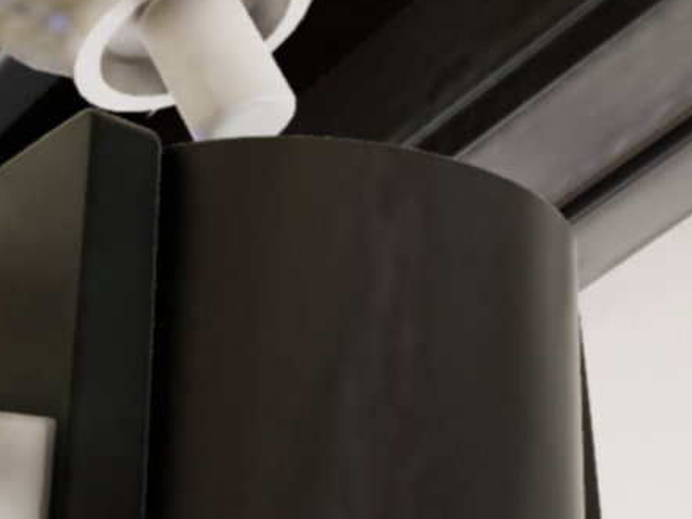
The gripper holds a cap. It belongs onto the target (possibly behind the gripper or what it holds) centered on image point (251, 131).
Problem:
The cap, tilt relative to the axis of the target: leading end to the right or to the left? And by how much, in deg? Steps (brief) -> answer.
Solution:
Leading end at (318, 244)
20 mm back along its center line: (304, 442)
If it were straight, that would be at (414, 420)
The difference has a component of 106.7 px to the left
At about 10.57 px/mm, that's 106.7 / 10.57 = 10.1 mm
Its tail end leans asin(10.1 / 20) = 30° that way, so its leading end points to the right
So: right, 30 degrees
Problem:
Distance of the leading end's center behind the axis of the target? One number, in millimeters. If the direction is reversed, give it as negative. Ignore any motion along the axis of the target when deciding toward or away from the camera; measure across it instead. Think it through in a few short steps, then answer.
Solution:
Leading end at (318, 244), target at (251, 131)
Gap along the axis ≈ 16.2 mm
Pushed straight on, it lands at (249, 116)
Its miss has a component of 13.5 px toward the viewer
Scale that way ≈ 3.83 px/mm
Offset = 13.5 / 3.83 = 3.5 mm
So: -3.5
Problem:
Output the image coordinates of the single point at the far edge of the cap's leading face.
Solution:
(350, 324)
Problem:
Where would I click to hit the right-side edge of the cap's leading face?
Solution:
(576, 241)
